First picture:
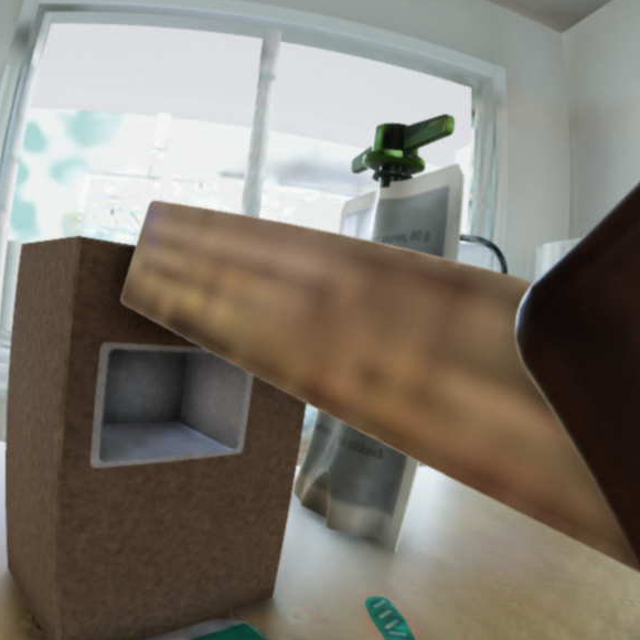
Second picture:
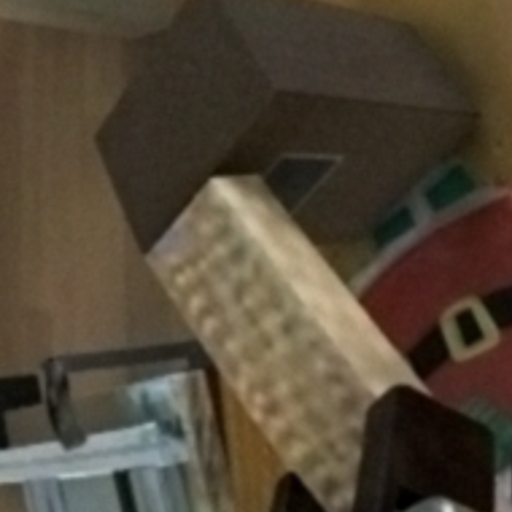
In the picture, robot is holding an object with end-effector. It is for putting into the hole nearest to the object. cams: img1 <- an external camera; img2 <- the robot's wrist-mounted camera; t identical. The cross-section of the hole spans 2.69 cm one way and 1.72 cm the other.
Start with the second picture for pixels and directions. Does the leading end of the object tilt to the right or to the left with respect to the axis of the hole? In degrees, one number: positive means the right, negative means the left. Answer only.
-9
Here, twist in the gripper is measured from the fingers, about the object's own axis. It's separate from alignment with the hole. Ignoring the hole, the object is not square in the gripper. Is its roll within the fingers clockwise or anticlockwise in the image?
Clockwise
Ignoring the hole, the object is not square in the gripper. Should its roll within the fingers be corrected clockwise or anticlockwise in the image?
Anticlockwise
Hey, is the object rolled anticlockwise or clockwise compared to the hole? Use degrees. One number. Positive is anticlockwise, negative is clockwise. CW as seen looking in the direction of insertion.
-5
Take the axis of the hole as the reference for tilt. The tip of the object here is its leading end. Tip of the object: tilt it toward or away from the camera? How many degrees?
Away, 6°
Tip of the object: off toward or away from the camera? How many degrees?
Toward, 6°
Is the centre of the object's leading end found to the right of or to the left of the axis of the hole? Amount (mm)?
15.3 mm left
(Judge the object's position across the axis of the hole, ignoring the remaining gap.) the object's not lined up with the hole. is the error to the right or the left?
to the left
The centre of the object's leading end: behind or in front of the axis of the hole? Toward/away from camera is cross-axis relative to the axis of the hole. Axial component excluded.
in front
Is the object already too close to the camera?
Yes
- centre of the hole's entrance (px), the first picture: (179, 405)
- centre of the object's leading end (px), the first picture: (201, 269)
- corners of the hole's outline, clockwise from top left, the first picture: (108, 348), (250, 354), (237, 449), (98, 462)
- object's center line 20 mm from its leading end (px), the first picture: (298, 303)
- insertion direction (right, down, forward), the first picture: [-0.62, -0.13, 0.77]
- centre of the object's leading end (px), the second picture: (200, 216)
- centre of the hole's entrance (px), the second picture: (275, 198)
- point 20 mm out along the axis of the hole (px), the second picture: (318, 275)
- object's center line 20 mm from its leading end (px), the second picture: (258, 295)
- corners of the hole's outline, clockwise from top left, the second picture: (282, 157), (339, 159), (269, 234), (212, 236)
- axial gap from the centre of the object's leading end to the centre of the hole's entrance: 3.3 mm
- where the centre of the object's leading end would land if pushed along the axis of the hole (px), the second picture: (194, 202)
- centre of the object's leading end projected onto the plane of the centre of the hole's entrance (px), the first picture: (188, 268)
